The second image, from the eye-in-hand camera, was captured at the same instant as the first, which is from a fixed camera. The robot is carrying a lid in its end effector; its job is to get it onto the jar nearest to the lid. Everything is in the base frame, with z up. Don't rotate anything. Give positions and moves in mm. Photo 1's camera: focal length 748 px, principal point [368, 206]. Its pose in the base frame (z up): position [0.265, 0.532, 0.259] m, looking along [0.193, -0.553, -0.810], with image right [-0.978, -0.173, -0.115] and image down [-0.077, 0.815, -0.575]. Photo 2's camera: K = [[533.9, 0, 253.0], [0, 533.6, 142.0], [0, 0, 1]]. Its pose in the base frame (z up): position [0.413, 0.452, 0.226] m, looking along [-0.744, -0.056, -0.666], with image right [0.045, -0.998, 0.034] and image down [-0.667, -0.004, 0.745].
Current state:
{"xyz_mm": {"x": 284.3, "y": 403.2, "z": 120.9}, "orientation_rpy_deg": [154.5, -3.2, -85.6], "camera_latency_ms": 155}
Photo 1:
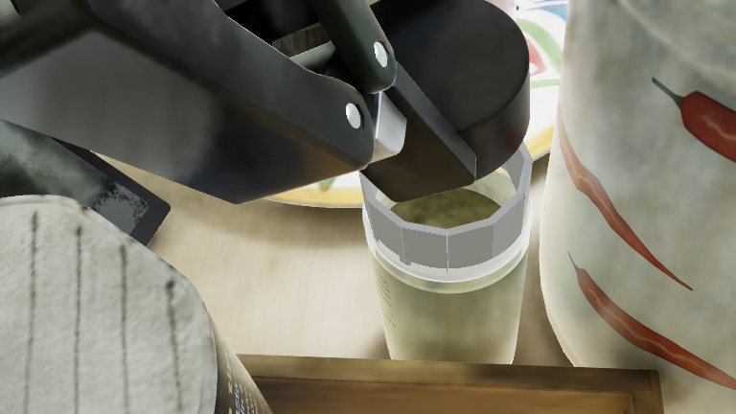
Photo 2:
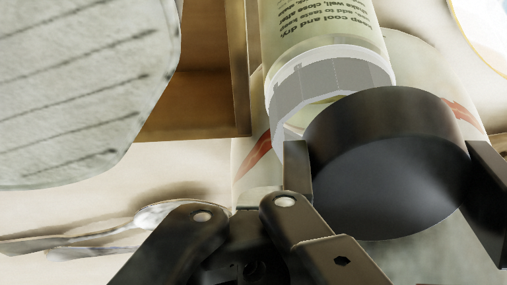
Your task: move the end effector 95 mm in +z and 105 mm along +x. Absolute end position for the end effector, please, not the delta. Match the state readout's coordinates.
{"x": 389.3, "y": 403.2, "z": 215.9}

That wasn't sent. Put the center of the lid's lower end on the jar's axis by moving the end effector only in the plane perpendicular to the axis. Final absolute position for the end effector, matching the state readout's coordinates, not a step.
{"x": 279.7, "y": 413.6, "z": 120.9}
